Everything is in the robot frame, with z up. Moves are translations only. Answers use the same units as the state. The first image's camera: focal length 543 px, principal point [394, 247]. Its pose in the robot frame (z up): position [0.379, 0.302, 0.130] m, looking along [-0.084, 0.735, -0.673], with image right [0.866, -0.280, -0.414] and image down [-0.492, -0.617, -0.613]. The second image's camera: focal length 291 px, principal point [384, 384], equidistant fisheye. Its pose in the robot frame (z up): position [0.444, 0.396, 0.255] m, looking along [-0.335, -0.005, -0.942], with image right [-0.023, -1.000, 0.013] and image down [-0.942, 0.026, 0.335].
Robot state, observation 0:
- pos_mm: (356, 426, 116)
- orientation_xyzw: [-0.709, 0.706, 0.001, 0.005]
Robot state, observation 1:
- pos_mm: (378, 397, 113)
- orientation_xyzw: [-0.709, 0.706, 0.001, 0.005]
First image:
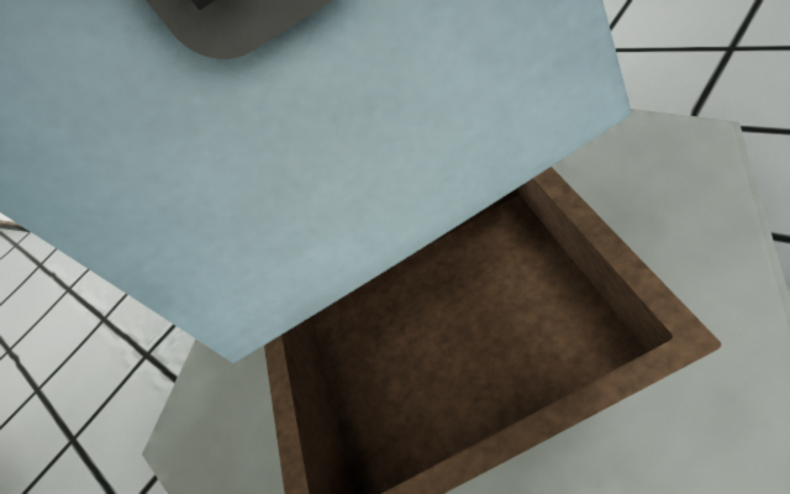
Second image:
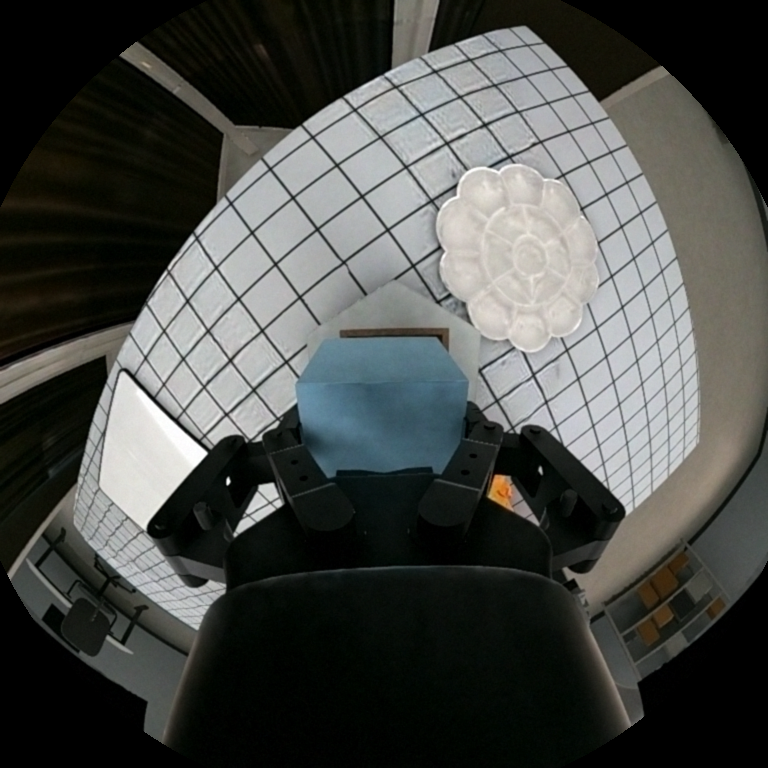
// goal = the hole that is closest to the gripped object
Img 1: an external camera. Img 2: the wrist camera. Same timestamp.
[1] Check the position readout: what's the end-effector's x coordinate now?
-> 378
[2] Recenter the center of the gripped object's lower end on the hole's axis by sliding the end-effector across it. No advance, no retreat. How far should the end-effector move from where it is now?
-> (-7, -11, 0)
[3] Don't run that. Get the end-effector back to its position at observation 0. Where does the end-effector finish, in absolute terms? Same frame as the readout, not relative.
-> (356, 426, 116)
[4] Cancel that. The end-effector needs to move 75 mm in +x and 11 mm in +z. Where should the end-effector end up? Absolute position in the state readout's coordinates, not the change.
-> (453, 397, 124)
